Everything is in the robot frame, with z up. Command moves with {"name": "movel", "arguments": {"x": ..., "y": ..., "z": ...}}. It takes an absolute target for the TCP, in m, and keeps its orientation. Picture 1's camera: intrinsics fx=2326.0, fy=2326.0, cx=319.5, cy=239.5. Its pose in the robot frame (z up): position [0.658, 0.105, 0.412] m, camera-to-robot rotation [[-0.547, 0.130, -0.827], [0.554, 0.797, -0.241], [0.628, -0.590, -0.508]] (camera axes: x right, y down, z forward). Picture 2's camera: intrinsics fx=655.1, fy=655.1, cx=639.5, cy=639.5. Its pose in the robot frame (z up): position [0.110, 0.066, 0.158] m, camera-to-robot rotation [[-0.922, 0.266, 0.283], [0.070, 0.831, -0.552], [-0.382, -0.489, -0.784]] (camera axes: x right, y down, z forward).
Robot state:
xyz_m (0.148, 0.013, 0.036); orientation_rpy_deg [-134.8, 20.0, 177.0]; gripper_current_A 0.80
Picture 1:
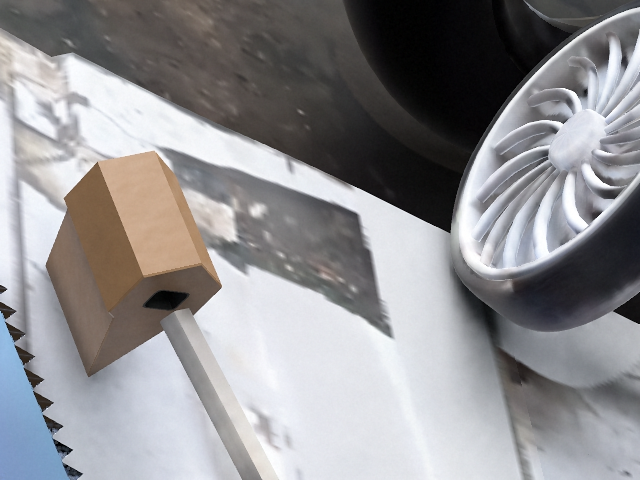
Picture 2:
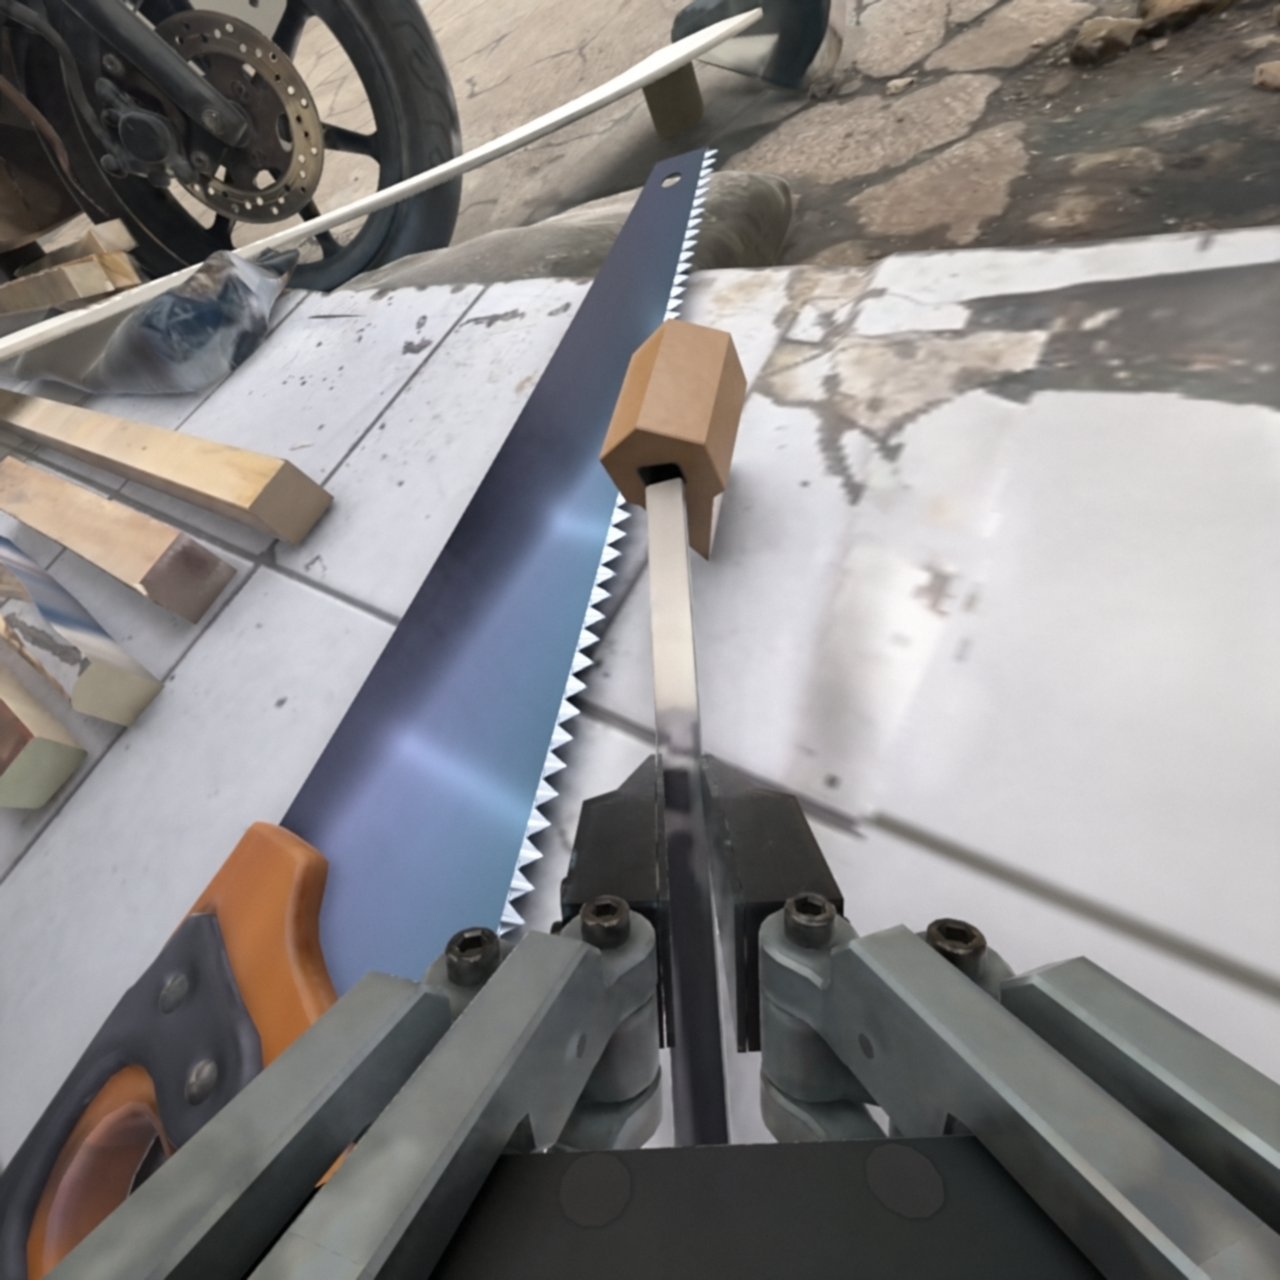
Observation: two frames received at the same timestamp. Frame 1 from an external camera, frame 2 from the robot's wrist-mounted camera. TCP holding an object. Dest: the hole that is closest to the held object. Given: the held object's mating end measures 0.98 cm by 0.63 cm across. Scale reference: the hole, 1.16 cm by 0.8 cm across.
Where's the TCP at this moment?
(0.148, 0.013, 0.036)
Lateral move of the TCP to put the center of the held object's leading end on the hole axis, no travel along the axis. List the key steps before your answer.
Now at (0.148, 0.013, 0.036)
Move by (0.002, 0.000, 0.001)
x: 0.148 + 0.002 = 0.150
y: 0.013 + 0.000 = 0.013
z: 0.036 + 0.001 = 0.037
=> {"name": "movel", "arguments": {"x": 0.150, "y": 0.013, "z": 0.037}}
